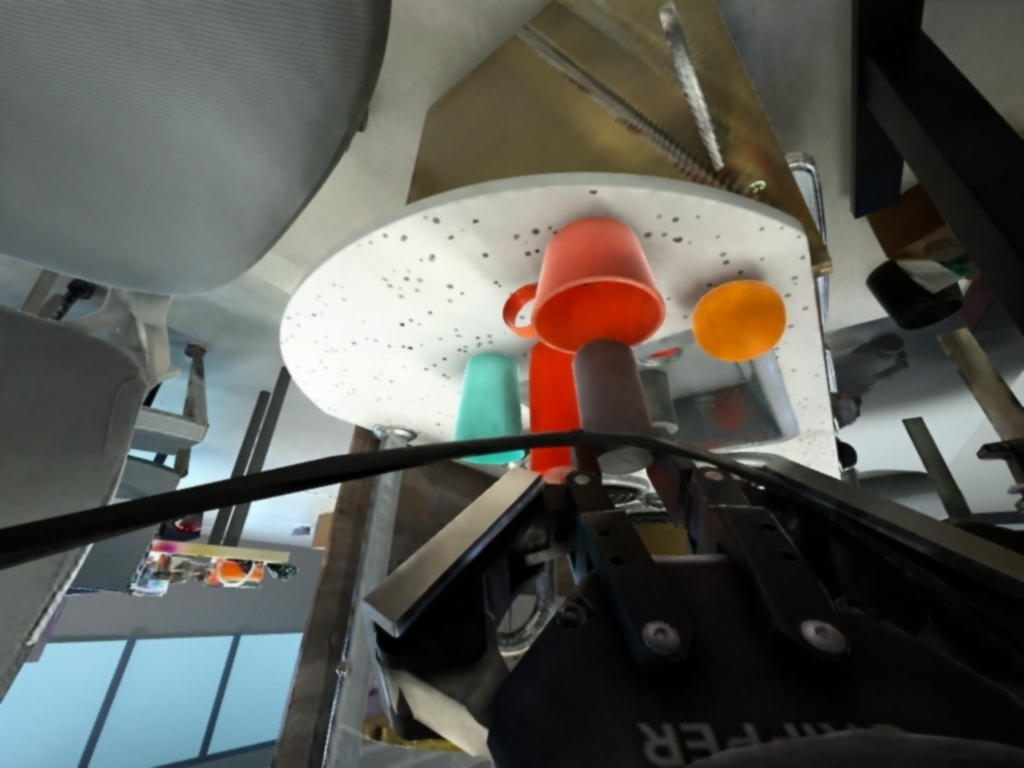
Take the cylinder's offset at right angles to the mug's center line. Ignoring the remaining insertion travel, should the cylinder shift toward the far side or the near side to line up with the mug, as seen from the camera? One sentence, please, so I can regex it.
It should shift toward the near side.
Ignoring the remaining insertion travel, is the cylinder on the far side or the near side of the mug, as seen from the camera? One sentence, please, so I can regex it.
It is on the far side.
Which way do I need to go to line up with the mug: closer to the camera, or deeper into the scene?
Closer to the camera.
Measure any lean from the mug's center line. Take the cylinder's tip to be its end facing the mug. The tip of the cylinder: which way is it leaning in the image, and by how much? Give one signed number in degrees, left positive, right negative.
5°
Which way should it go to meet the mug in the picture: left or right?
Left
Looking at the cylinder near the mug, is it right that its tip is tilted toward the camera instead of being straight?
No
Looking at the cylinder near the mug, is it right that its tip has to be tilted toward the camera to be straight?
Yes
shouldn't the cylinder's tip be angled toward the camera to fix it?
yes
